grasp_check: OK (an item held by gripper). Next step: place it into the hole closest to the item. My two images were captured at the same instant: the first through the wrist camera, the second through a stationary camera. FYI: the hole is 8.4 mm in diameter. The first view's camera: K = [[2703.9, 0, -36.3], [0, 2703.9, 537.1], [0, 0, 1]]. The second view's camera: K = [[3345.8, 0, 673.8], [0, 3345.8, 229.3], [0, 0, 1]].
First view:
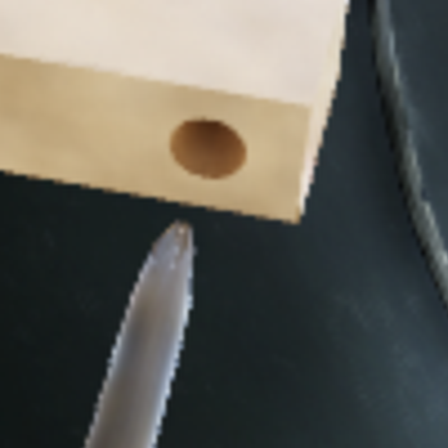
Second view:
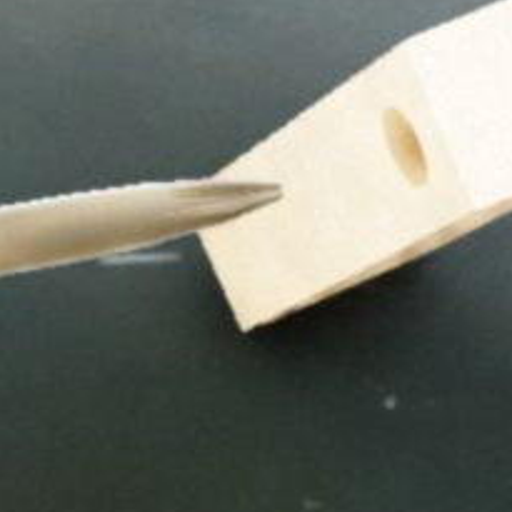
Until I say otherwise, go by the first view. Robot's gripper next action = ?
Swing the item's rear end 12° away from the viewer, pivoting on its leading end. Then push it straight in.
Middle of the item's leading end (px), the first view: (181, 226)
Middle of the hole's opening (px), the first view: (207, 149)
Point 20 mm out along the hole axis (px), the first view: (167, 281)
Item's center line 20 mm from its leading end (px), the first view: (150, 336)
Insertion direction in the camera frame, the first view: [0.26, -0.76, 0.60]
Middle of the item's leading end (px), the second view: (282, 190)
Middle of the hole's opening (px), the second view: (405, 147)
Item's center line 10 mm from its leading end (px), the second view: (179, 208)
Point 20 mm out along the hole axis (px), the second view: (216, 227)
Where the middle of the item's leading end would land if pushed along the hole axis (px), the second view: (401, 140)
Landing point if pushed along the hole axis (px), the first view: (206, 143)
